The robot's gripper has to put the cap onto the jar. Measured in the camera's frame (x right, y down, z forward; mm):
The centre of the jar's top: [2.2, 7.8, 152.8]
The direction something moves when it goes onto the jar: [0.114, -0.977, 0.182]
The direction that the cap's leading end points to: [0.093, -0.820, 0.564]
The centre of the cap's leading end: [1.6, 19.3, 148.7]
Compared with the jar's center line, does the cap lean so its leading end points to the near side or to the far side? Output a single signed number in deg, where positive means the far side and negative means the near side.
24

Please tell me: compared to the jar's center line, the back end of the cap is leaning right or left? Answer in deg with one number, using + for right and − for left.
1

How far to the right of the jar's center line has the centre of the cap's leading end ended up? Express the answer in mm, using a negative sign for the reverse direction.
0.8
